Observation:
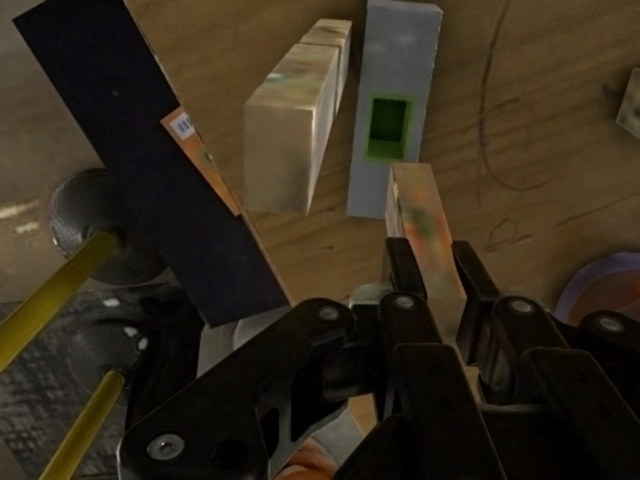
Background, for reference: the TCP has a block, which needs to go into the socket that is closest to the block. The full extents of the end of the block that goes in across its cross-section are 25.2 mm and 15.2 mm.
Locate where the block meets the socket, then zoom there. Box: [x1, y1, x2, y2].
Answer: [260, 40, 560, 340]
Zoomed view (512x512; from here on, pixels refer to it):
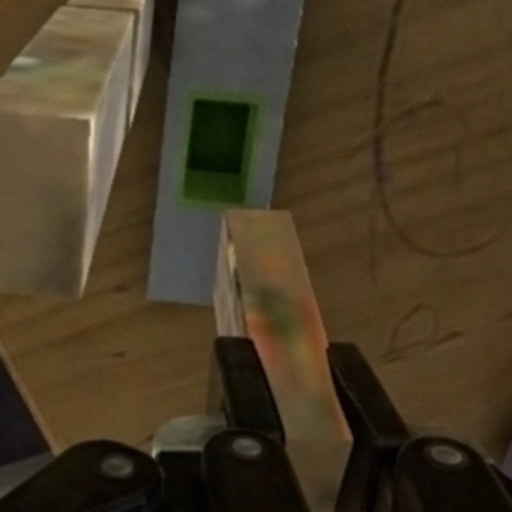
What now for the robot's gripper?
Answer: Tilt the block's back end 9° toward the viewer, pivoting on its leading end. Roll it 2° clockwise, as seen from its back end. Move the block 5 mm to the left and 16 mm toward the viewer. Then guide it straight in.
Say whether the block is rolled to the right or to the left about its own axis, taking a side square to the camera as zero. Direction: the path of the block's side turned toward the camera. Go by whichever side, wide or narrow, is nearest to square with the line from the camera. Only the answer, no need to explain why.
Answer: right
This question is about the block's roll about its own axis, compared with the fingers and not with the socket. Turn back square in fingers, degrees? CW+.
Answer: +2°
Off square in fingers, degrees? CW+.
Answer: -2°
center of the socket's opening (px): (219,152)
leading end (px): (250,255)
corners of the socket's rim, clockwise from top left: (193,98), (259,104), (244,204), (182,198)
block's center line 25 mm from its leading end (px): (261,318)
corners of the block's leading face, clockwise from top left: (223,207), (290,209), (275,300), (213,298)
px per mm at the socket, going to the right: 4.0
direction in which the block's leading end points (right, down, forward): [0.03, -0.61, 0.79]
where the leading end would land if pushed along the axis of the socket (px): (244,209)
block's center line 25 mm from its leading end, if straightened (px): (256,302)
